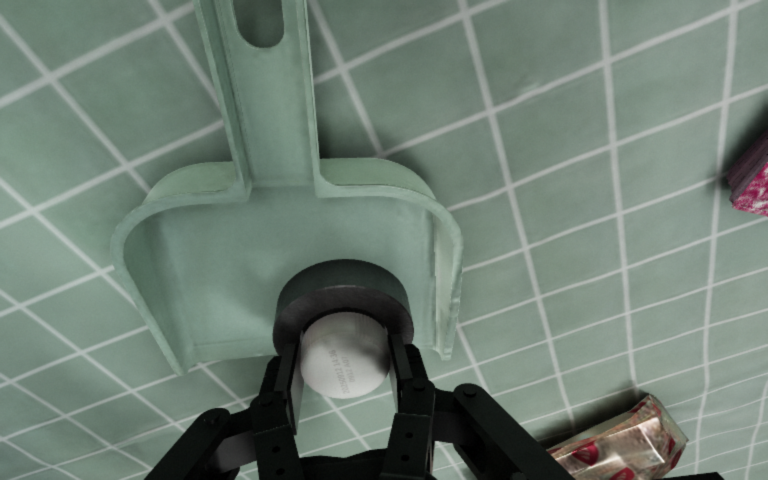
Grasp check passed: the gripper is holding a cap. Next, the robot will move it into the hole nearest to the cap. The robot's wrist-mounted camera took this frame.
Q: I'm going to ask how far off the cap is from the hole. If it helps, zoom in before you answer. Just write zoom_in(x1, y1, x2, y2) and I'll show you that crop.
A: zoom_in(250, 240, 440, 430)
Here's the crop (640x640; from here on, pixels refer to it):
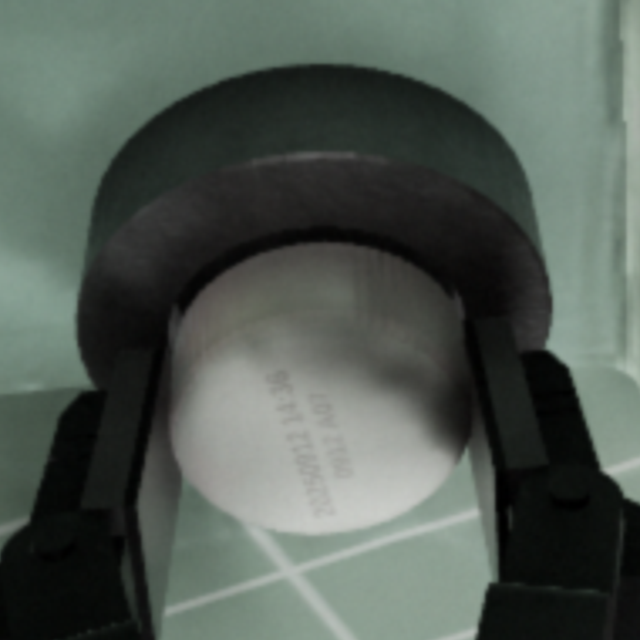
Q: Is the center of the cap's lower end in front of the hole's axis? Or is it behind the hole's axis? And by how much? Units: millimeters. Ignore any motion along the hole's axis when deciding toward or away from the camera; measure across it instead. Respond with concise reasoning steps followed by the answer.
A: Leading end at [321, 352], hole at [318, 333]
Gap along the axis ≈ 3.7 mm
Pushed straight in, it lands at [320, 333]
Its miss has a component of 0.6 px toward the viewer
Scale that way ≈ 4.7 px/mm
Offset = 0.6 / 4.7 = 0.1 mm
Answer: in front, 0.1 mm
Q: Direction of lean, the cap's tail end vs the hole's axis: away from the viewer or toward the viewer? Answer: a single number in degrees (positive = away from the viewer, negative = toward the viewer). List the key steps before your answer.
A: Leading end at [321, 352]
10 mm back along its center line: [322, 404]
If it were straight, that would be at [322, 408]
The difference has a component of 3.9 px toward the viewer
At about 4.75 px/mm, that's 3.9 / 4.75 = 0.8 mm
Its tail end leans asin(0.8 / 10) = 5° that way, so its leading end points away from the viewer
Answer: -5
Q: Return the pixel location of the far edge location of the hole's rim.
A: [320, 428]
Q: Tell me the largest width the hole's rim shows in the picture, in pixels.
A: 295 px
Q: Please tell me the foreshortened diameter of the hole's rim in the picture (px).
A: 200 px
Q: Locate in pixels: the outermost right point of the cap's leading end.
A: [465, 346]
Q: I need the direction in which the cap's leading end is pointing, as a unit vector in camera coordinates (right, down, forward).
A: [-0.09, -0.51, 0.86]
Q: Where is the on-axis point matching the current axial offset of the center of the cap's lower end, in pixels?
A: [318, 353]
